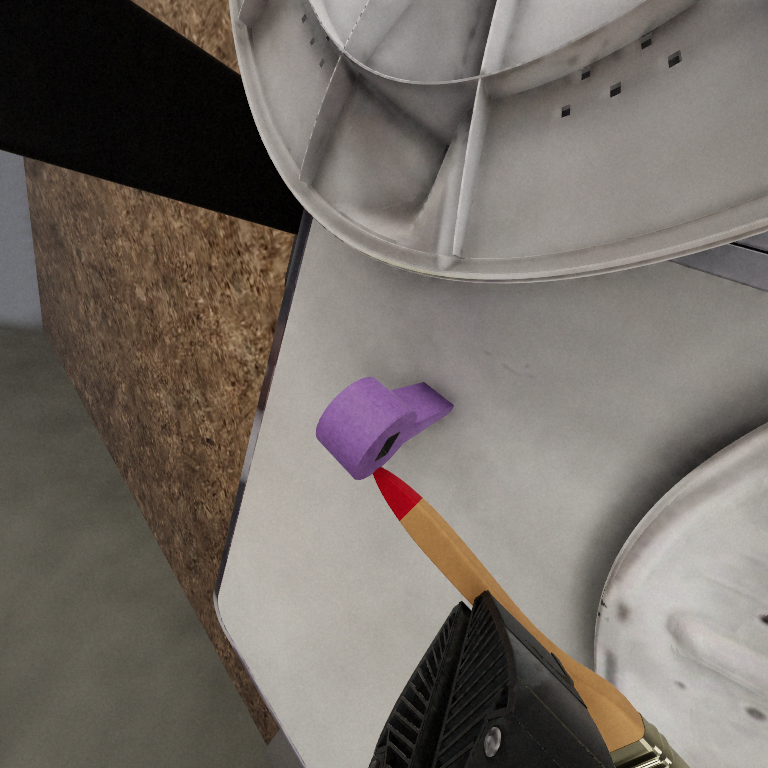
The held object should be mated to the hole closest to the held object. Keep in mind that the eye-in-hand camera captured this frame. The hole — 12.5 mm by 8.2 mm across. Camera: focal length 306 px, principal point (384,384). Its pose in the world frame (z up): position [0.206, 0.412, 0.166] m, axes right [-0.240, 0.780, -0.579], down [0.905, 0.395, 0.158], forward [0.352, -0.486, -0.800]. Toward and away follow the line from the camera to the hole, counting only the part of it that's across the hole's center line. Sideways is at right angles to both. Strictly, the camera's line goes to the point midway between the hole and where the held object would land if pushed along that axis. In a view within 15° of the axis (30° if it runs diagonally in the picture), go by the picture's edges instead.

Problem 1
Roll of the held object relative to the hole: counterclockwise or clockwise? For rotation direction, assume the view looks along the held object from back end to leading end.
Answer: Clockwise
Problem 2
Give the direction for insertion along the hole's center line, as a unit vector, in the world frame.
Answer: [-0.23, -0.97, 0.00]
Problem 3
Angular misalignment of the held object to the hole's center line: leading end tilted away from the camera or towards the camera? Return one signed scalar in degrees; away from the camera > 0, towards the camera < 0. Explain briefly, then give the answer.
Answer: Leading end at (376,470)
50 mm back along its center line: (470,577)
If it were straight, that would be at (478,572)
The difference has a component of 2.6 px away from the camera
At about 0.56 px/mm, that's 2.6 / 0.56 = 4.6 mm
Its back end leans asin(4.6 / 50) = 5° that way, so its leading end points towards the camera
So: -5
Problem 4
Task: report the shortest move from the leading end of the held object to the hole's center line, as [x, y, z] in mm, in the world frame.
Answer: [-7.2, 1.7, -6.5]
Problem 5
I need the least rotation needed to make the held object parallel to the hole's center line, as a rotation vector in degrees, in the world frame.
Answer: [2, 0, 6]
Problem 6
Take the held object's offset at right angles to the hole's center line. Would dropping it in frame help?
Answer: No
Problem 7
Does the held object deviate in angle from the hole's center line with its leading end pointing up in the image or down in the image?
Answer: Up
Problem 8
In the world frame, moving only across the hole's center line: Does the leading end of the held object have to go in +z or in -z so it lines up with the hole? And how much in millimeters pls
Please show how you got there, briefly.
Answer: Move down in the image ≈ -9.9 mm, along [0.74, -0.17, 0.65]
Move away from the camera ≈ 0.2 mm, along [0.63, -0.15, -0.76]
z: -9.9 × 0.65 + 0.2 × -0.76 = -6.6 mm
So: 6.6 mm -z
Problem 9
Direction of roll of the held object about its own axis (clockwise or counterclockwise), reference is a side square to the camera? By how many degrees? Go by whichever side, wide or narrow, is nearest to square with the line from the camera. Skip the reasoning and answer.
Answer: 32° counterclockwise
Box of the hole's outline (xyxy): [375, 432, 399, 460]
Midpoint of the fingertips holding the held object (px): (508,619)
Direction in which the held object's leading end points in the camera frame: [-0.67, -0.67, 0.32]
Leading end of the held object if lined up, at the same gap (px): (393,452)
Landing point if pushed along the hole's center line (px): (370,464)
